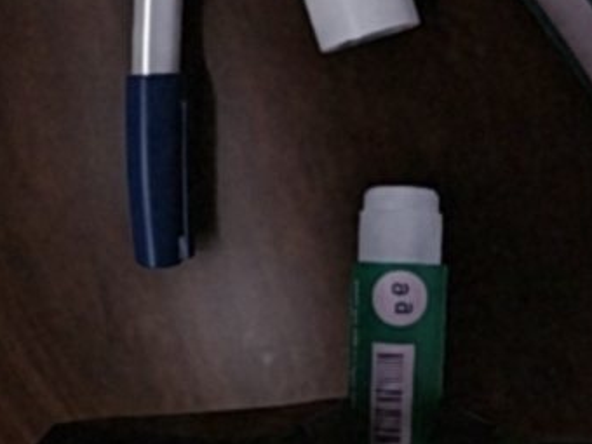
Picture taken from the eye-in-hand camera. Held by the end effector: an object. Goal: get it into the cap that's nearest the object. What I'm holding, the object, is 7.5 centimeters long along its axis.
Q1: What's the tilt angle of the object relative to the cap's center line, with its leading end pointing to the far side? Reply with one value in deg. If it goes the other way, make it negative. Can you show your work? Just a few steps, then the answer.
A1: If it were straight, the object would be seen about 103° from end-on
It's seen about 82° from end-on
Its rear end leans 103 - 82 = 21° to the near side, so its leading end points to the far side
Answer: 21
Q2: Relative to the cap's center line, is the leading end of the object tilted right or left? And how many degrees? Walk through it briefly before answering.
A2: Leading end at (401, 191)
50 mm back along its center line: (392, 435)
If it were straight, that would be at (460, 391)
The difference has a component of 70.7 px left
At about 4.5 px/mm, that's 70.7 / 4.5 = 15.7 mm
Its rear end leans asin(15.7 / 50) = 18° that way, so its leading end points right
Answer: 18 deg right
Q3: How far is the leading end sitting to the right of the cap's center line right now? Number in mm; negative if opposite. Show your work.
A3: Leading end at (401, 191), cap at (370, 37)
Gap along the axis ≈ 31.0 mm
Pushed straight in, it lands at (355, 42)
Its miss has a component of 16.5 px left
Scale that way ≈ 5.25 px/mm
Offset = 16.5 / 5.25 = 3.1 mm
Answer: -3.1
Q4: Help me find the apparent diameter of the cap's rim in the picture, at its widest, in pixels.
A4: 88
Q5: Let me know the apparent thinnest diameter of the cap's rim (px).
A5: 5
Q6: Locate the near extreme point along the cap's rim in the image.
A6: (370, 34)
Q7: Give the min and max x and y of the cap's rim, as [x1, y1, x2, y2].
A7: [329, 24, 413, 50]
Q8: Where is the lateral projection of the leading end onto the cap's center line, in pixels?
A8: (417, 187)
